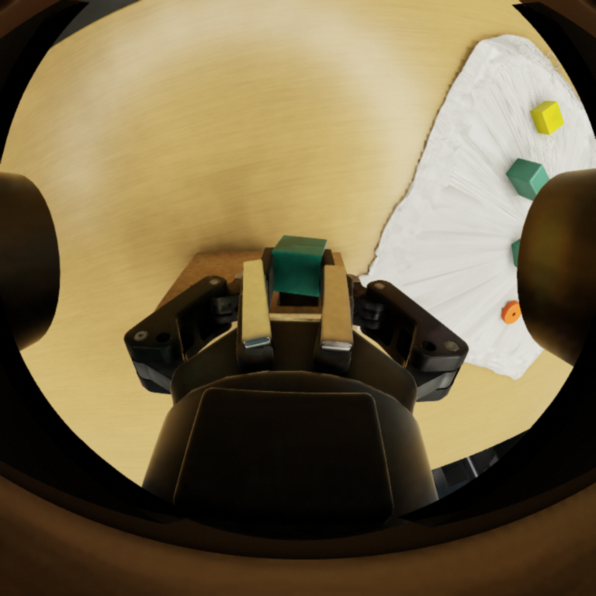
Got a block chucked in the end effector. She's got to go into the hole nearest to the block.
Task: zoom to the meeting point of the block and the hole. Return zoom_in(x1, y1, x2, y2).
zoom_in(230, 210, 370, 350)
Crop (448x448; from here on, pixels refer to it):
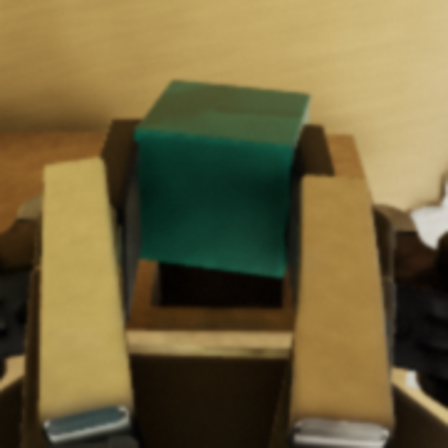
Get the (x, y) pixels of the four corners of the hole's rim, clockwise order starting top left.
(157, 242), (285, 243), (292, 308), (149, 306)
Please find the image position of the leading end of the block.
(222, 235)
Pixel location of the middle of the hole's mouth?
(221, 273)
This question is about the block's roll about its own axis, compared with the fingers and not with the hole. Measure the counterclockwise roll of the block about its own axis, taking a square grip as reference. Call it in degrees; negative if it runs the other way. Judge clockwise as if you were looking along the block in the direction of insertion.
-11.2
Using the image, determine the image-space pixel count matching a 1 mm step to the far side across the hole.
2.3
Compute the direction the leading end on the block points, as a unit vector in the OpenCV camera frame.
[-0.02, 0.84, 0.53]
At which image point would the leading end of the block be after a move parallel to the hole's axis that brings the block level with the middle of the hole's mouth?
(222, 303)
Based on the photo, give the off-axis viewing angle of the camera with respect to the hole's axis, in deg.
59.5°
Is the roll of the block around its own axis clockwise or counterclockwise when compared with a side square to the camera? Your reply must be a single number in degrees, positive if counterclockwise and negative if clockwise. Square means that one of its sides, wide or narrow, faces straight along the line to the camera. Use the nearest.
-11.0
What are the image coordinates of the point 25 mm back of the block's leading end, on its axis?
(226, 121)
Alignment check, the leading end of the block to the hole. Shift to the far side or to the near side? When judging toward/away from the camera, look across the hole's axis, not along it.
Far side
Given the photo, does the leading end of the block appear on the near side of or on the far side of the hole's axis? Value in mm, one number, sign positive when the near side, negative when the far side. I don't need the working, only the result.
12.6
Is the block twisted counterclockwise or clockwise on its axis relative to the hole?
Clockwise
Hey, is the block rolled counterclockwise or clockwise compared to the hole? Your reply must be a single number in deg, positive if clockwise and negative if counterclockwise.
11.6
